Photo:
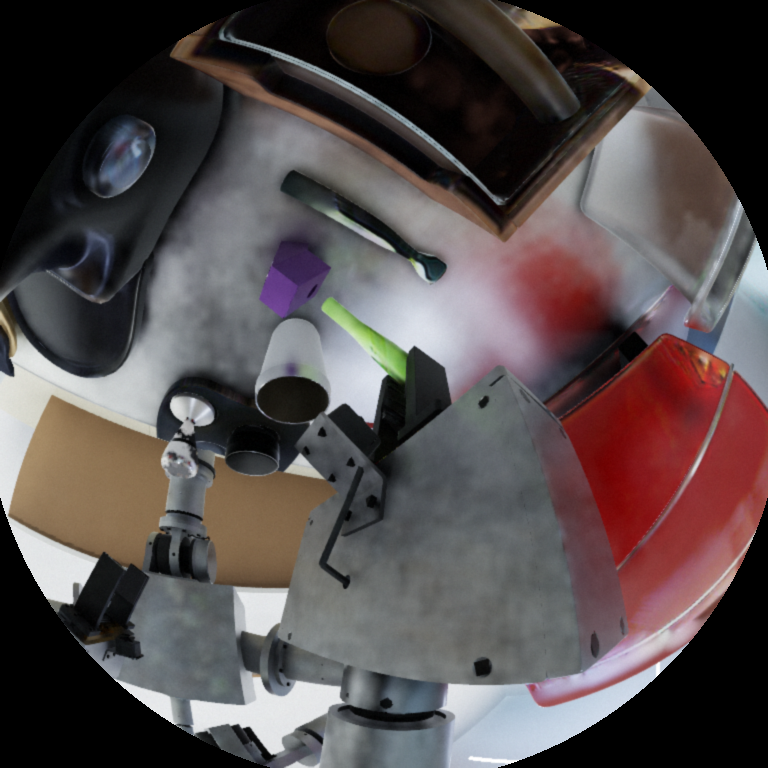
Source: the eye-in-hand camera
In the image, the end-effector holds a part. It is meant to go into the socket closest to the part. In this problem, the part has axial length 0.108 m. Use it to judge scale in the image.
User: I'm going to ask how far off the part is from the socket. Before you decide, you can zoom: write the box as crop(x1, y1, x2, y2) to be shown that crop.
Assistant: crop(280, 270, 380, 370)
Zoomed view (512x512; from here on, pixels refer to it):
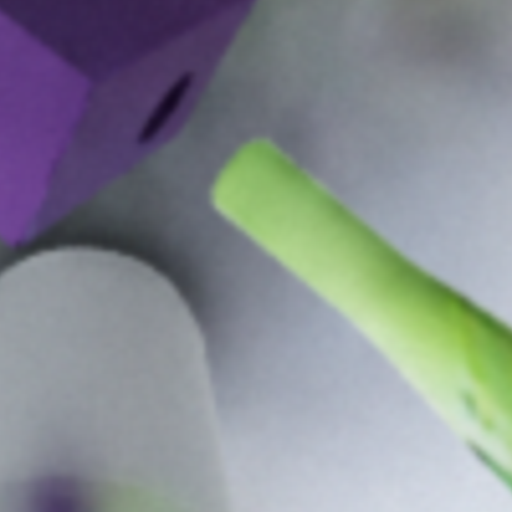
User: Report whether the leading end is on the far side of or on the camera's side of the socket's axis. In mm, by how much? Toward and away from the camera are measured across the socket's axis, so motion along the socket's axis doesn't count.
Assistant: Can't tell exactly from this view: probably between 1.0 mm to the far side and 13.0 mm to the far side. A closer look or another angle would help.
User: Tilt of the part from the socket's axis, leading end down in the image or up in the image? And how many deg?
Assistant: 2° up
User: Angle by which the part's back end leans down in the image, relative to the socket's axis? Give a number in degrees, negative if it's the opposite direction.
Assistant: +2
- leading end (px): (228, 163)
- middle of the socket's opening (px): (165, 108)
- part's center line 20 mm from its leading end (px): (339, 255)
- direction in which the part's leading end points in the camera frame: [-0.76, -0.64, -0.16]
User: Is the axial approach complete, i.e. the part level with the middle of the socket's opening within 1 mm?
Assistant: no
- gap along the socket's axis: 11.0 mm
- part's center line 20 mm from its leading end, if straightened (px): (342, 252)
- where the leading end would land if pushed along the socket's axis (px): (167, 115)
